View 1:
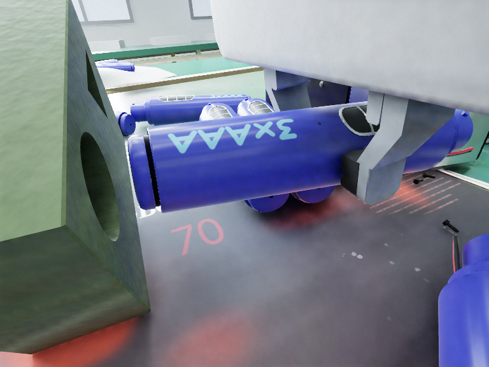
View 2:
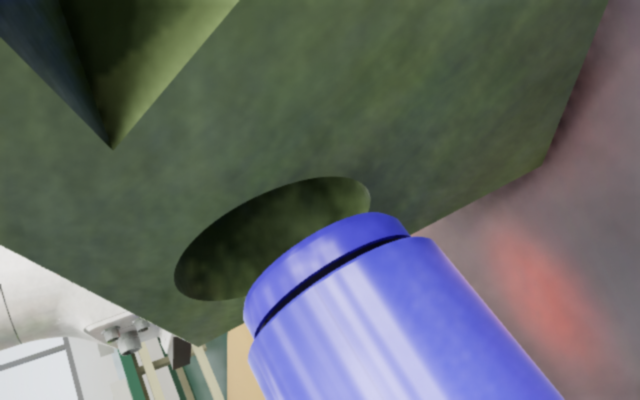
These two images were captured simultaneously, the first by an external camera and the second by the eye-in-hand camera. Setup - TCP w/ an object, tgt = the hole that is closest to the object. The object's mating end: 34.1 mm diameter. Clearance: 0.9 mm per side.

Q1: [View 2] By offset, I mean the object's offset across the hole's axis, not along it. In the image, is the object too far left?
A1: No

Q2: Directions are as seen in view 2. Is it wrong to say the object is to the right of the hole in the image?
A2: No

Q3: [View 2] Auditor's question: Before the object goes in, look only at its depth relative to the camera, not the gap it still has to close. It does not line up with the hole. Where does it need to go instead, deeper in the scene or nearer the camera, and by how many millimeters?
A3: Deeper in the scene, 6.8 mm

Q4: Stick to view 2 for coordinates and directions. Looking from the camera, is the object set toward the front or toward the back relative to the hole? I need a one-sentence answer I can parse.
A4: It is set toward the front.

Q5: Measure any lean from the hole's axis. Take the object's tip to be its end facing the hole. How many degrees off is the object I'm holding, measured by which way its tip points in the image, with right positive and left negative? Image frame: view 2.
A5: -5°
